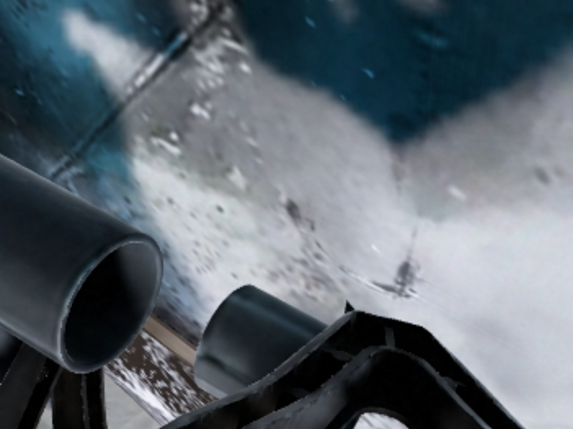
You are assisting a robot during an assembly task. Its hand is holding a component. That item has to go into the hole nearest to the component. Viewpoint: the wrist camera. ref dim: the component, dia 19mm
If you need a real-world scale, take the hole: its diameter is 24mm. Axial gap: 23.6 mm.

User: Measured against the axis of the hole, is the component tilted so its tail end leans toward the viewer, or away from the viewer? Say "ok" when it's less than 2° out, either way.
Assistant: ok

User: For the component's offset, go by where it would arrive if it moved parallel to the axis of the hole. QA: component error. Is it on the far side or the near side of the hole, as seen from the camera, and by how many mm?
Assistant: Near side, 4.9 mm

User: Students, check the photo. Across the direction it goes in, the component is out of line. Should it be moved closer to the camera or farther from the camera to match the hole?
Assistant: Farther
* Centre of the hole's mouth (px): (113, 305)
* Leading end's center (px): (224, 335)
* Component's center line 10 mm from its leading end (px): (274, 362)
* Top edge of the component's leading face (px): (253, 285)
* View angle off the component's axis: 66°
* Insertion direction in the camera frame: [-0.82, -0.45, 0.35]
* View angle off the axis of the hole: 60°
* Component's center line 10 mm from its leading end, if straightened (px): (273, 363)
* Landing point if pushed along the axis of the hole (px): (116, 273)
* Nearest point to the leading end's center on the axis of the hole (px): (219, 367)
